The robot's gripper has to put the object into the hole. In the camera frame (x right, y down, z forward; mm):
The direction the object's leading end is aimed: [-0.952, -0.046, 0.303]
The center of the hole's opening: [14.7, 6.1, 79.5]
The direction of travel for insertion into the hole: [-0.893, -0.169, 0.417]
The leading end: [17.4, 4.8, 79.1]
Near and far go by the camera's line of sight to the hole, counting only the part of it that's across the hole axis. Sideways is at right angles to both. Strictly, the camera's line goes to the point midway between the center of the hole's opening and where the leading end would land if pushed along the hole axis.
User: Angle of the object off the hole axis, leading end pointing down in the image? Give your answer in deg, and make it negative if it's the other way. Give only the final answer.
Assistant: 7.8
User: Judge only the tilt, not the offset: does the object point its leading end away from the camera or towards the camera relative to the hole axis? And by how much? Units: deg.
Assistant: 6.6 degrees towards
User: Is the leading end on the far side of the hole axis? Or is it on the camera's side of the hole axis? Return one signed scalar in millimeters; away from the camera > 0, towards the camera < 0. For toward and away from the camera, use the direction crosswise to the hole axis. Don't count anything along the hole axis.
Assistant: 1
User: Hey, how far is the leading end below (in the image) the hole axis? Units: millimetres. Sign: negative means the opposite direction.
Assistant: -2
